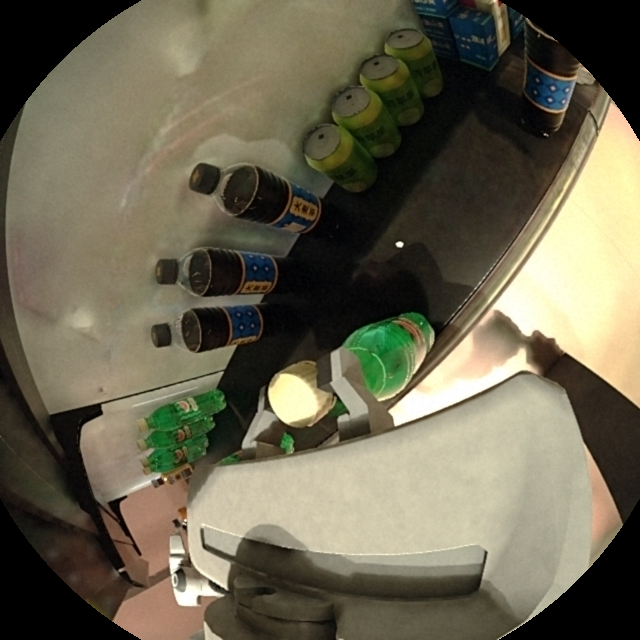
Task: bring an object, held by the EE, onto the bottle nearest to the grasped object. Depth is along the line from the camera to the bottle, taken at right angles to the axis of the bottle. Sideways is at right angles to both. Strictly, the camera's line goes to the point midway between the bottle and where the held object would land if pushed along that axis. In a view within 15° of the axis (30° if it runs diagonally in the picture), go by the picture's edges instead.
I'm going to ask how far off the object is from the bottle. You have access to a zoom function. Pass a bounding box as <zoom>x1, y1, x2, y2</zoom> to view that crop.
<zoom>250, 340, 360, 450</zoom>
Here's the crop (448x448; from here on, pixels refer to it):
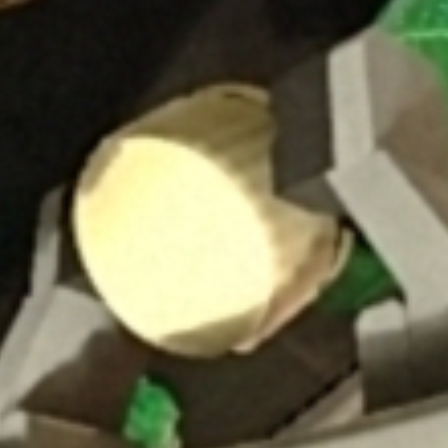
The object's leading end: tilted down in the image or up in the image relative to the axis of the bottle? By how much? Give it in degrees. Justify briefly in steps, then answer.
Leading end at [249, 196]
10 mm back along its center line: [206, 224]
If it were straight, that would be at [202, 221]
The difference has a component of 4.5 px down in the image
At about 8.09 px/mm, that's 4.5 / 8.09 = 0.6 mm
Its tail end leans asin(0.6 / 10) = 3° that way, so its leading end points up in the image
So: Up, 3°
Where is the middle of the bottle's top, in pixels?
[315, 228]
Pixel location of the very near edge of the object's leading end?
[330, 144]
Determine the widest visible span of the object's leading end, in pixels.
232 px
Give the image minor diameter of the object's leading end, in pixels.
180 px
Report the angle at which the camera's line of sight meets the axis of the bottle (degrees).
38°
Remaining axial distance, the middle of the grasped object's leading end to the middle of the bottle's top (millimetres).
8.7 mm
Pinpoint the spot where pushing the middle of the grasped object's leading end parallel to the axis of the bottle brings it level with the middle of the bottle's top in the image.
[285, 176]
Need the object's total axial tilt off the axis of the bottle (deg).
3°
